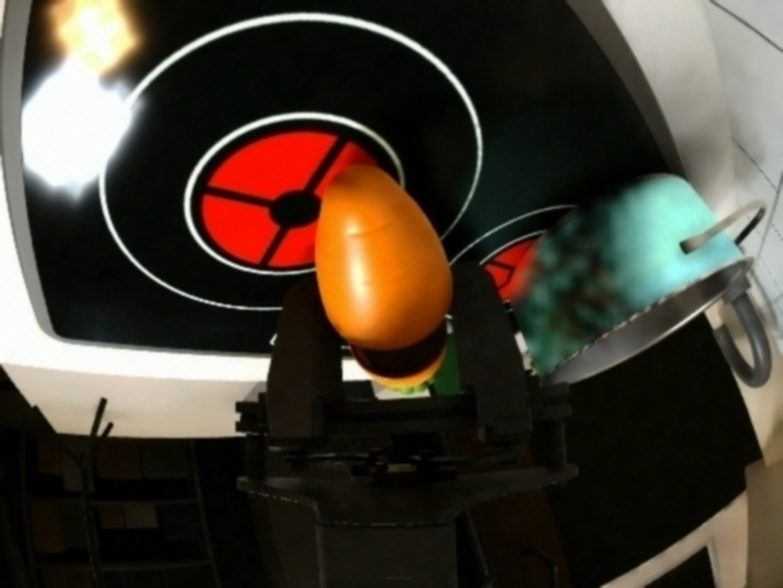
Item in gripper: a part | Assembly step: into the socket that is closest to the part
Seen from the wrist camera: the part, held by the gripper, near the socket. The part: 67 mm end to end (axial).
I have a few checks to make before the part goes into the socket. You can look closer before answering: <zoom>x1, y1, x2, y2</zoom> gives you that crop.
<zoom>220, 130, 560, 470</zoom>
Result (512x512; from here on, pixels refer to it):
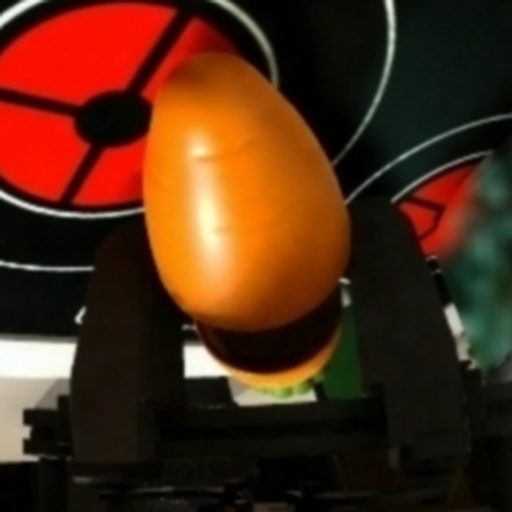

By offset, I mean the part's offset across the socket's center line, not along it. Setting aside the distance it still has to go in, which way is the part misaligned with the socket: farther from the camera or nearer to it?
Nearer

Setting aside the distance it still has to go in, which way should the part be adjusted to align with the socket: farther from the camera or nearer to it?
Farther

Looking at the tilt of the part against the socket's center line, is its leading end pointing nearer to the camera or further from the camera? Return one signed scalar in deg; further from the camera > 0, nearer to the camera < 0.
-3

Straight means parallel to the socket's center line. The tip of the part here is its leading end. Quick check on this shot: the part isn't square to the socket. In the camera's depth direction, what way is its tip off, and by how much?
Toward the camera, 3°
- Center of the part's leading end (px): (269, 292)
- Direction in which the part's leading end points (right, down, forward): [0.15, 0.51, 0.85]
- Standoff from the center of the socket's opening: 10 mm
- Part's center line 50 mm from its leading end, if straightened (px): (222, 163)
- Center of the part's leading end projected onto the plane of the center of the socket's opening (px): (275, 308)
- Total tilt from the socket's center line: 3°
